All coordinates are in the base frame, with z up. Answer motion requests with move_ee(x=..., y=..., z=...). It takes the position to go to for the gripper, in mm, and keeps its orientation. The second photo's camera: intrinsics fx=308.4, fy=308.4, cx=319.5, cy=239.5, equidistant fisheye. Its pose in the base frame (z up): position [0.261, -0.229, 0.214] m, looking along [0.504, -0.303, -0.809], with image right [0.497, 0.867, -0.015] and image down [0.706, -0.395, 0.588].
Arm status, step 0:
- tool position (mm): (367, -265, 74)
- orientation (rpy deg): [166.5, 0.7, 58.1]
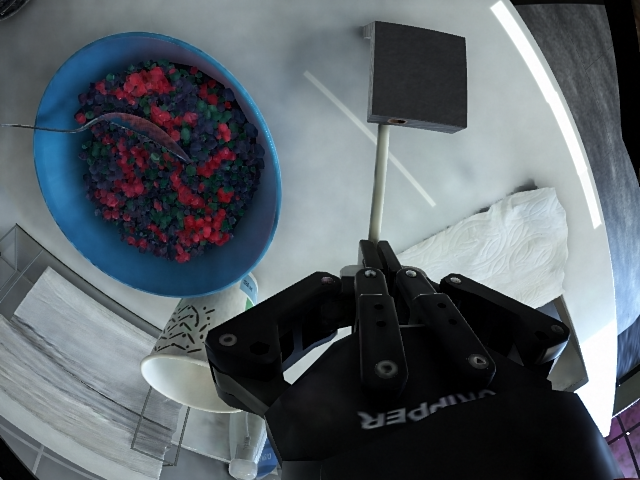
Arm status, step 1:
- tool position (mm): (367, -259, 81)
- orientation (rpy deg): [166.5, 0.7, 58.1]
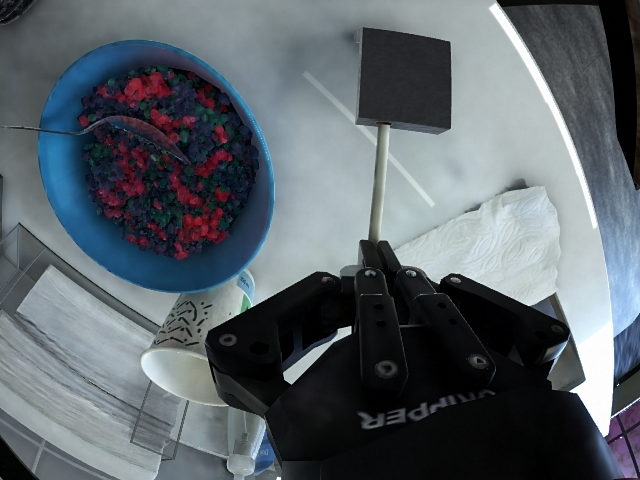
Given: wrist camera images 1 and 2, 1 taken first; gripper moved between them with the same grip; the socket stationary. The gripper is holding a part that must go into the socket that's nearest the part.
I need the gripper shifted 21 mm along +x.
move_ee(x=388, y=-259, z=81)
